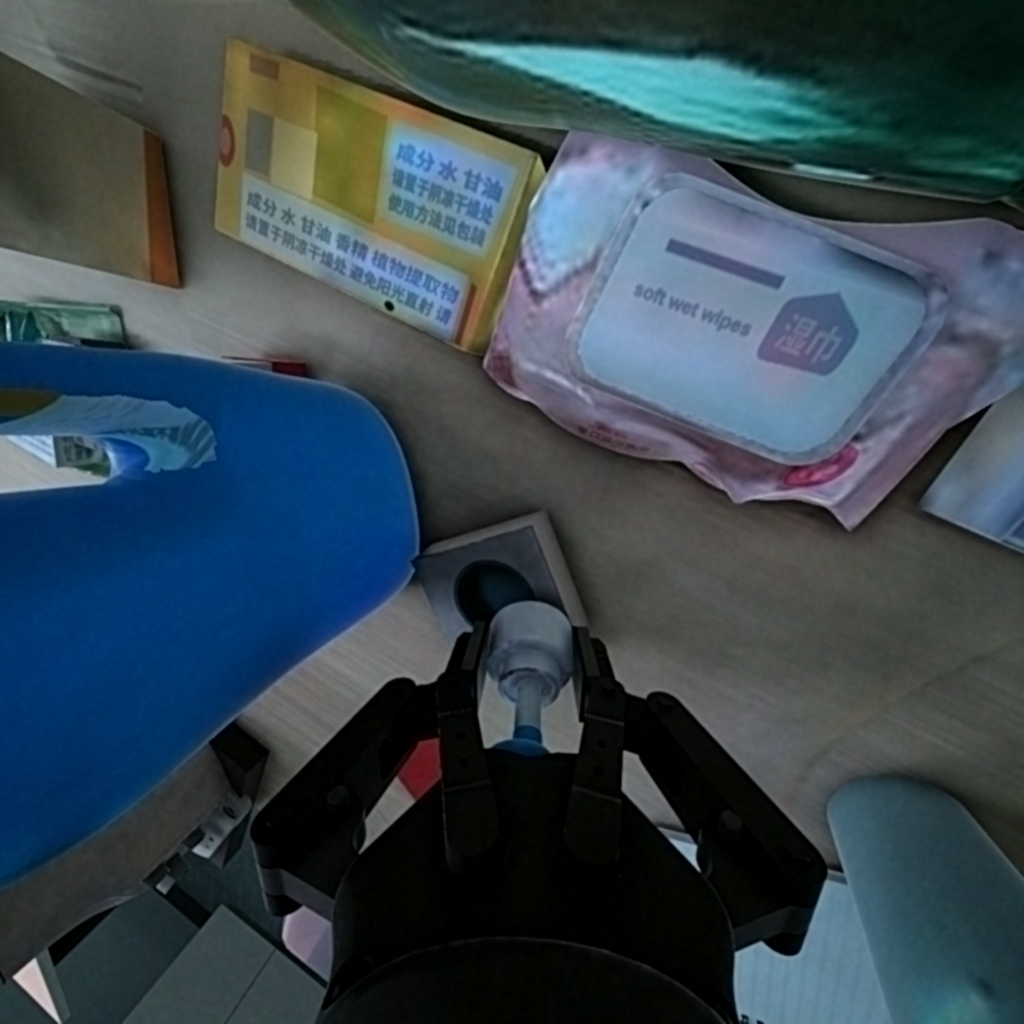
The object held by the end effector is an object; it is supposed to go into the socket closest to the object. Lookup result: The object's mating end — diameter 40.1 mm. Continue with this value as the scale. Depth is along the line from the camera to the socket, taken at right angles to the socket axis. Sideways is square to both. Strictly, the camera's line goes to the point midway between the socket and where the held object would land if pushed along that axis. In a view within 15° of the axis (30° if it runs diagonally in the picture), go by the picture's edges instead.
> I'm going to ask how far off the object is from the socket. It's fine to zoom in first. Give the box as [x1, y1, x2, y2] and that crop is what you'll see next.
[410, 510, 680, 780]
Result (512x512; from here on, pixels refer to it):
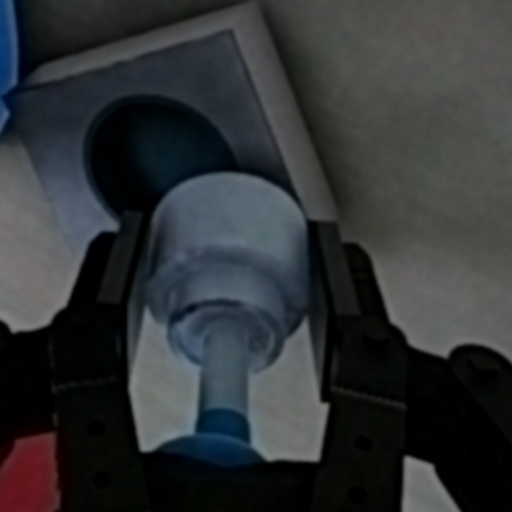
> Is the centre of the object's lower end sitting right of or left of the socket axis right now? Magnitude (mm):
24 mm right
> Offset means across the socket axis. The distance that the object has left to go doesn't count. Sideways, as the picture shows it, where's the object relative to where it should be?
Too far right
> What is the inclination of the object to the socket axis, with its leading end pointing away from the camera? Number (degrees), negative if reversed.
-1.3
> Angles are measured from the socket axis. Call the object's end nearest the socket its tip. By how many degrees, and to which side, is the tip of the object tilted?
18.0° to the left
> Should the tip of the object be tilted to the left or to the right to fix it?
The tip should be tilted to the right.
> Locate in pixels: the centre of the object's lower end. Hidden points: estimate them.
(228, 232)
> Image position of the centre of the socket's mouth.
(158, 172)
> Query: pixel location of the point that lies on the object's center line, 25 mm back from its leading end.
(226, 313)
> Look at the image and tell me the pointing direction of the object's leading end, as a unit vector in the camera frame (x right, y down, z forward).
[0.06, -0.46, 0.89]
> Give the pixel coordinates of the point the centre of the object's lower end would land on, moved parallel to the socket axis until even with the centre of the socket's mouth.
(235, 218)
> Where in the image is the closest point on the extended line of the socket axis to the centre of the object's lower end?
(149, 184)
